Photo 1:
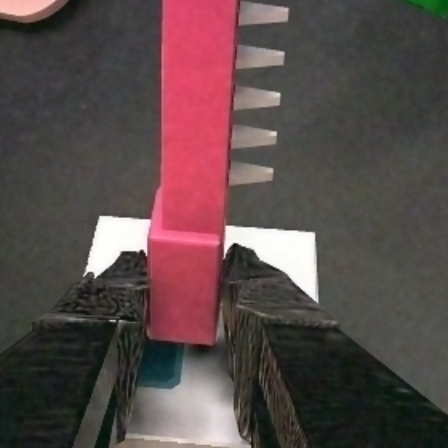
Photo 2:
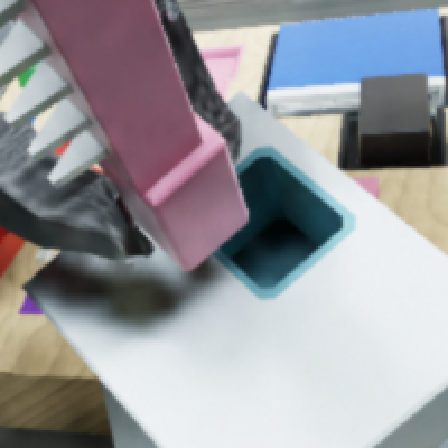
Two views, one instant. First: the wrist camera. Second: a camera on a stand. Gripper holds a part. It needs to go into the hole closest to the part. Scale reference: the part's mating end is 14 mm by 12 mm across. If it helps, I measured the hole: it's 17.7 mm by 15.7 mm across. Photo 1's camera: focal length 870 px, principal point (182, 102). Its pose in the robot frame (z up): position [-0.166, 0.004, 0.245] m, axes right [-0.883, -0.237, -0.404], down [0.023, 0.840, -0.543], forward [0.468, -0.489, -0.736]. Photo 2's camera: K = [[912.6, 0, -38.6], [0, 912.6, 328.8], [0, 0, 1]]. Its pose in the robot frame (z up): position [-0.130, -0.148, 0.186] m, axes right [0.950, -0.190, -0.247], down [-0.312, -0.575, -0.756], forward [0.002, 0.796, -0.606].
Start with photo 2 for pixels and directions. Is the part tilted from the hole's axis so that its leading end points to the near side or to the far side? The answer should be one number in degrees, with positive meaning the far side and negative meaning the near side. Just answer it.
1
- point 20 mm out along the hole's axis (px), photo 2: (246, 160)
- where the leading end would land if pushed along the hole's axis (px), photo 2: (203, 248)
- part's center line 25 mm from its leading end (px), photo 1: (188, 206)
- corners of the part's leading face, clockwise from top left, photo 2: (126, 214), (189, 160), (254, 220), (187, 277)
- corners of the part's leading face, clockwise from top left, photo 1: (157, 284), (221, 290), (216, 349), (146, 343)
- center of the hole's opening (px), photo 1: (136, 340)
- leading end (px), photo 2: (188, 217)
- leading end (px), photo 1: (185, 316)
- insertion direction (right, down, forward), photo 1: [-0.02, 0.83, 0.56]
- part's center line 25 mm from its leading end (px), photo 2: (150, 135)
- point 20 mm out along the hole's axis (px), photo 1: (135, 263)
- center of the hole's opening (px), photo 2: (265, 220)
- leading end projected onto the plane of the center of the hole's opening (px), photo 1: (184, 359)

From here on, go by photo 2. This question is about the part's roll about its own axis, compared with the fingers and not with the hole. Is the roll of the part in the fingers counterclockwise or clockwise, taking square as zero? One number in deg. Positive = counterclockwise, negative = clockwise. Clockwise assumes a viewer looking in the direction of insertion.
-5
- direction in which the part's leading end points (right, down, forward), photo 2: [0.40, 0.29, 0.87]

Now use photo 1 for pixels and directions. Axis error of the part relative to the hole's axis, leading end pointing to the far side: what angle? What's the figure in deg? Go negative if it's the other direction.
-1

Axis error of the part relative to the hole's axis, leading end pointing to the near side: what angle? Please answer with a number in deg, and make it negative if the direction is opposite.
1
